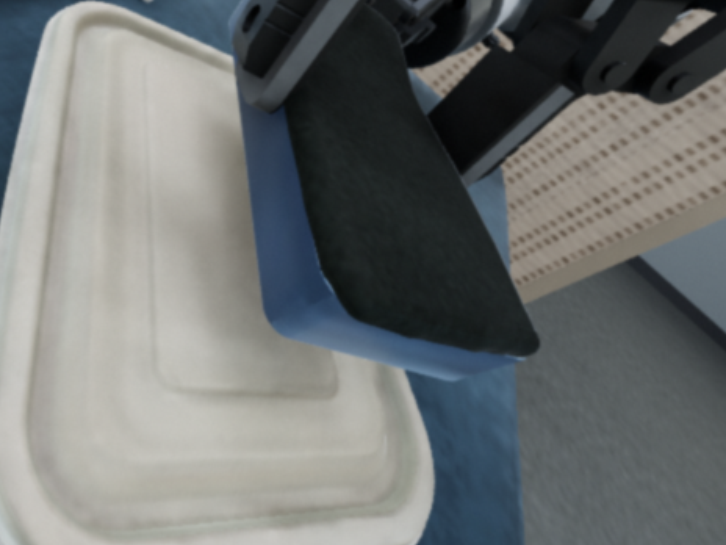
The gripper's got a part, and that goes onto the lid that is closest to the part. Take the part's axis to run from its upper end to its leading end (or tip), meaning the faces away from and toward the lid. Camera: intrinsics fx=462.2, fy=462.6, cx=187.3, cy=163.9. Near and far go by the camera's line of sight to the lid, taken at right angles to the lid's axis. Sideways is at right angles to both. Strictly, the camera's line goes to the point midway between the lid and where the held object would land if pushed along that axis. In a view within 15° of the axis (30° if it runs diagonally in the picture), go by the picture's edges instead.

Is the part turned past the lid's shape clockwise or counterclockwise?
clockwise
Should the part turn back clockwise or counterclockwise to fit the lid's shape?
counterclockwise
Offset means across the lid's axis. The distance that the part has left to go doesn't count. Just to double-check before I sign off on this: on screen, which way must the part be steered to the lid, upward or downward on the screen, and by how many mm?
Upward, 10.5 mm
